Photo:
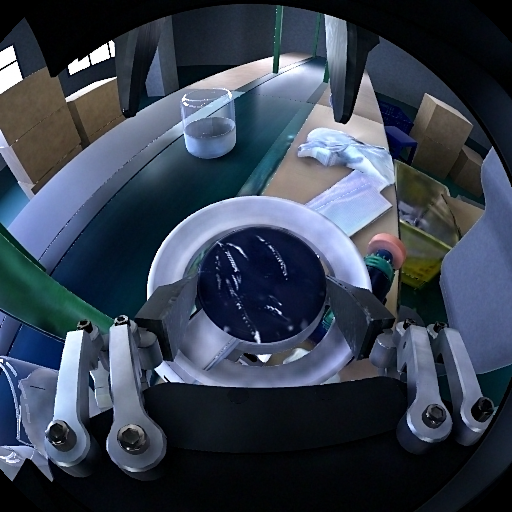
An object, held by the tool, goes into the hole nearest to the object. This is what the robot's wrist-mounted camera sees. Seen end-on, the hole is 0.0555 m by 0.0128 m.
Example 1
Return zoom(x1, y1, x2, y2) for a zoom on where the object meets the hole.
zoom(210, 290, 310, 390)
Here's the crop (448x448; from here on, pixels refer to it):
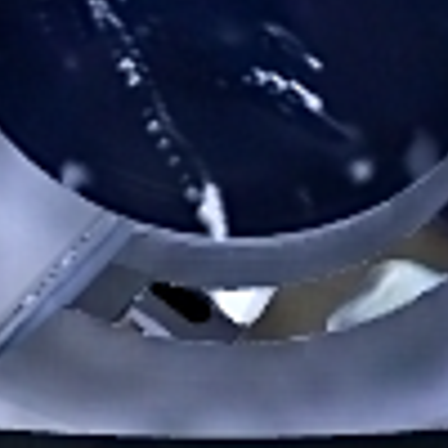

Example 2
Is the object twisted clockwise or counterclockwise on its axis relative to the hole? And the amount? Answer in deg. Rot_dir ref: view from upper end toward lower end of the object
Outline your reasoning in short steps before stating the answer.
Across its lower end, its midline runs from (122, 208) to (257, 317)
Matched to the hole, that would run from (121, 209) to (258, 315)
So it's rolled about 2° clockwise
Answer: Clockwise, 2°

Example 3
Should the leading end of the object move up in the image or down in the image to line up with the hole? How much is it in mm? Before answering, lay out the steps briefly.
Lower end at (188, 262), hole at (144, 261)
Gap along the axis ≈ 21.5 mm
Pushed straight in, it lands at (187, 274)
Its miss has a component of 12.2 px down in the image
Scale that way ≈ 3.0 px/mm
Offset = 12.2 / 3.0 = 4.1 mm
Answer: Up, 4.1 mm

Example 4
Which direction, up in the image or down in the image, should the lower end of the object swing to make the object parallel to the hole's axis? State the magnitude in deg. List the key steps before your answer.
Lower end at (188, 262)
50 mm back along its center line: (194, 224)
If it were straight, that would be at (191, 228)
The difference has a component of 4.5 px up in the image
At about 3.76 px/mm, that's 4.5 / 3.76 = 1.2 mm
Its upper end leans asin(1.2 / 50) = 1° that way, so its lower end points down in the image
Answer: Up, 1°
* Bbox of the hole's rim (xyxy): [66, 194, 225, 329]
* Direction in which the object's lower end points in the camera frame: [-0.04, 0.57, 0.82]
